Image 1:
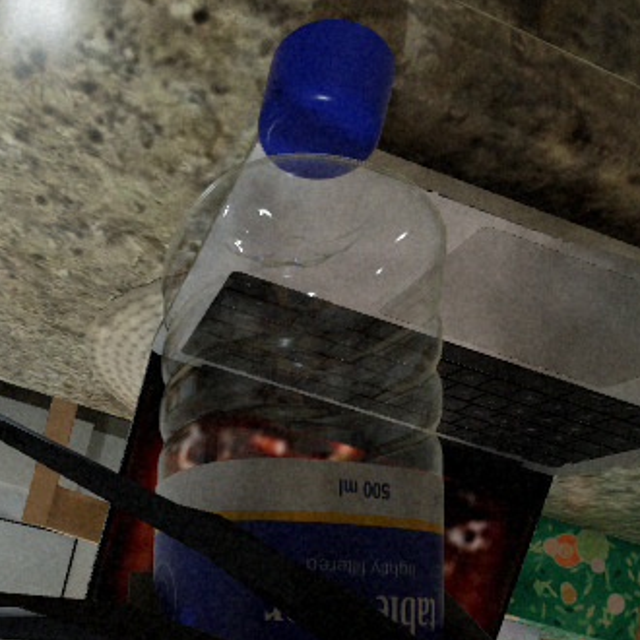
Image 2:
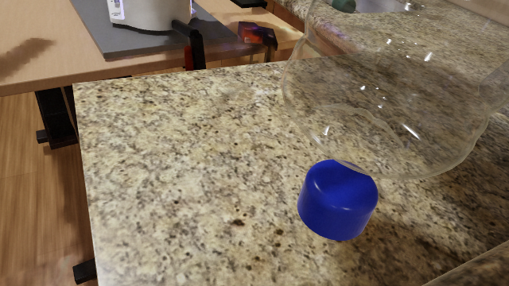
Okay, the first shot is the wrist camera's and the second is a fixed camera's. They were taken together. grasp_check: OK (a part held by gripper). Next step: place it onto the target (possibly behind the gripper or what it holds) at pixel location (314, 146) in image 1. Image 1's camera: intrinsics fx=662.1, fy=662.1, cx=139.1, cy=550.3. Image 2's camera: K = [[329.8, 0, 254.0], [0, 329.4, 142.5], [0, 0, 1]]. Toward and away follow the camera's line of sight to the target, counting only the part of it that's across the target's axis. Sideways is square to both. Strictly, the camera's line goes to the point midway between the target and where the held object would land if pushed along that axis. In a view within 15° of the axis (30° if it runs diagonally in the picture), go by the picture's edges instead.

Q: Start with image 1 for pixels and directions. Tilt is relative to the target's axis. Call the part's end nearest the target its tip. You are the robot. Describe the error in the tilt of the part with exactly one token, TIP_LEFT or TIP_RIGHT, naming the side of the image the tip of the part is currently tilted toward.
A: TIP_LEFT
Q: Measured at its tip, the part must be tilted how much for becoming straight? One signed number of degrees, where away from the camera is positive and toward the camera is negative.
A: +2°
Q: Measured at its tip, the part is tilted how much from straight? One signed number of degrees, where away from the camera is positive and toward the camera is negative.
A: -2°
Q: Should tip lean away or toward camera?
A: away
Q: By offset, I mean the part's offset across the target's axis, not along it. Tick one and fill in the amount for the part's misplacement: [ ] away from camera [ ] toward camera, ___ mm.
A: Toward camera, 3.0 mm
